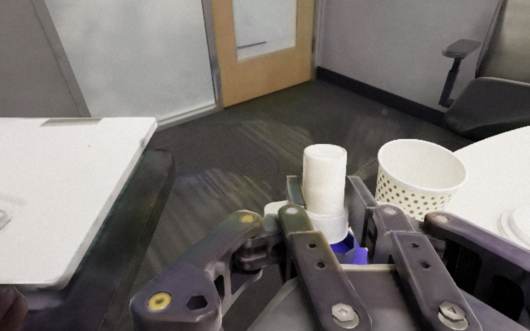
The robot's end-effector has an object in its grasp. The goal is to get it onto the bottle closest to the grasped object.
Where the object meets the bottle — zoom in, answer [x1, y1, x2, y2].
[190, 90, 370, 270]
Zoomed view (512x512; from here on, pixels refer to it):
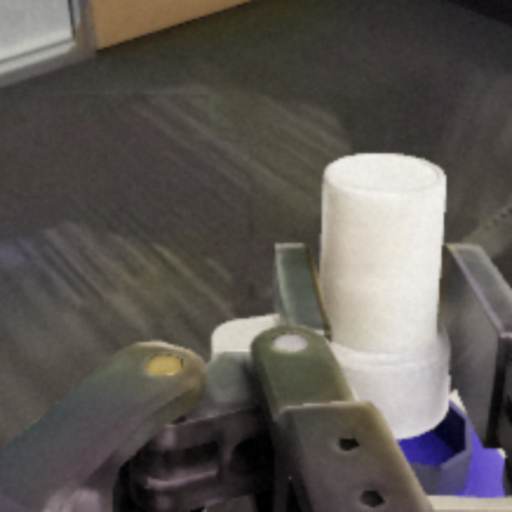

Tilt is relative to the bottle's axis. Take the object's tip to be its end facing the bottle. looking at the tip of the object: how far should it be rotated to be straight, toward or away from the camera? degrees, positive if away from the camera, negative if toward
+13°

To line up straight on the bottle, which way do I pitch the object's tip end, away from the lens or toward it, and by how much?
Away from the lens, 13°

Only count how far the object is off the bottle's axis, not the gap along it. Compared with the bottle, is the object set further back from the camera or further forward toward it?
Further forward

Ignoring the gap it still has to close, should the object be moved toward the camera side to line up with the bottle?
No
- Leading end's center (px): [372, 396]
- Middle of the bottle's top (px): [420, 427]
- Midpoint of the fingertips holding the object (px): [371, 288]
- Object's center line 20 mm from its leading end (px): [377, 306]
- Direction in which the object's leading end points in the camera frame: [0.02, 0.92, 0.38]
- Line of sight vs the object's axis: 56°
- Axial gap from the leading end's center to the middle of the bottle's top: 16 mm
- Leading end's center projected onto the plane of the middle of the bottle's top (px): [366, 448]
